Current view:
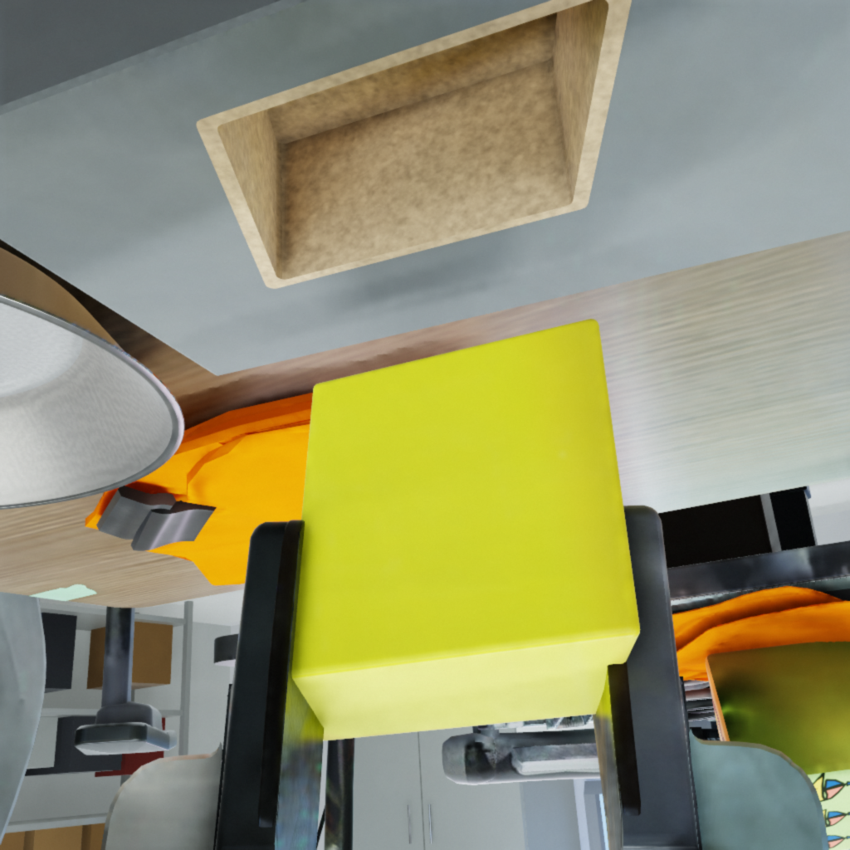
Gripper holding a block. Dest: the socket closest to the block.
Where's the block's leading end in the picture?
(449, 412)

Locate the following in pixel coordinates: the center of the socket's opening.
(409, 168)

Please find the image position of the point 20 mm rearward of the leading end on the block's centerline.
(451, 539)

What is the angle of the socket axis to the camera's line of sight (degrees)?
53

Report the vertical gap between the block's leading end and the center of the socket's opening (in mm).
21.0

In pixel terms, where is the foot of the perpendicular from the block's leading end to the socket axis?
(419, 324)

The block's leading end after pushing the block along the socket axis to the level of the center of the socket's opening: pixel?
(439, 281)

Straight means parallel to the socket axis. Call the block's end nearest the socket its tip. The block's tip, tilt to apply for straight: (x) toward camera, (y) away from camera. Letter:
x

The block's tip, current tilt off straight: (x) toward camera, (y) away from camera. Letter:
y

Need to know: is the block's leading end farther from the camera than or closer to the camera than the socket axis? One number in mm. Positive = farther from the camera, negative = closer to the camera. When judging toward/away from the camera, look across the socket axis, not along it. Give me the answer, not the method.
+27.7

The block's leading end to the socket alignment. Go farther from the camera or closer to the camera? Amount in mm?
27.7 mm closer

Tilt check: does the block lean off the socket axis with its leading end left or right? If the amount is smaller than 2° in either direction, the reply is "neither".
Right

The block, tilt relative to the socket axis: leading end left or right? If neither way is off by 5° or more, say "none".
none

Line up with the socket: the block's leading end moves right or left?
Left

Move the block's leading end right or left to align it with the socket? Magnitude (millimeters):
3.0 mm left
